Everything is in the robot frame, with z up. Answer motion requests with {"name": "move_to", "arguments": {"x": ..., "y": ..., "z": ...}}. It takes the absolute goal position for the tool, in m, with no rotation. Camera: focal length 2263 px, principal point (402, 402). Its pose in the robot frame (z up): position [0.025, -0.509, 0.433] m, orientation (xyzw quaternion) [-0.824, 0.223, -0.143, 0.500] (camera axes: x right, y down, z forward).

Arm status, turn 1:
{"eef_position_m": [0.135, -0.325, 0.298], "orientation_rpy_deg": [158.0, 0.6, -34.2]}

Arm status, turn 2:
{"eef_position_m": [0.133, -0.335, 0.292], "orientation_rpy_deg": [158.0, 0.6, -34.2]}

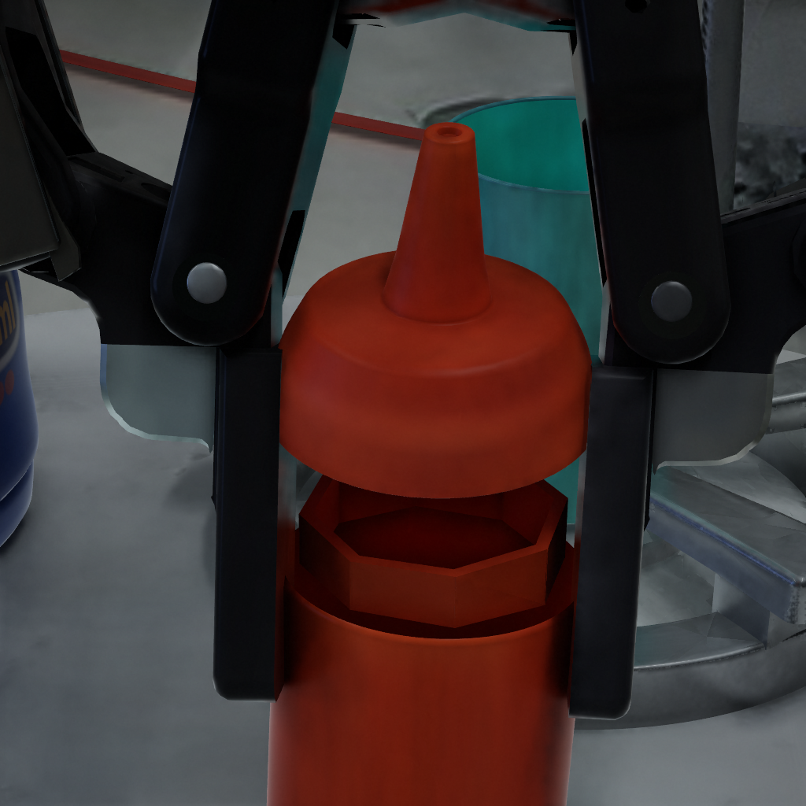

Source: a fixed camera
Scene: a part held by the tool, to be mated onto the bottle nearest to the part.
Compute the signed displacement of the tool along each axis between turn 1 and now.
[-0.002, -0.010, -0.006]

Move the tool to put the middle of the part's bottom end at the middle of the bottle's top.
{"name": "move_to", "arguments": {"x": 0.134, "y": -0.335, "z": 0.280}}
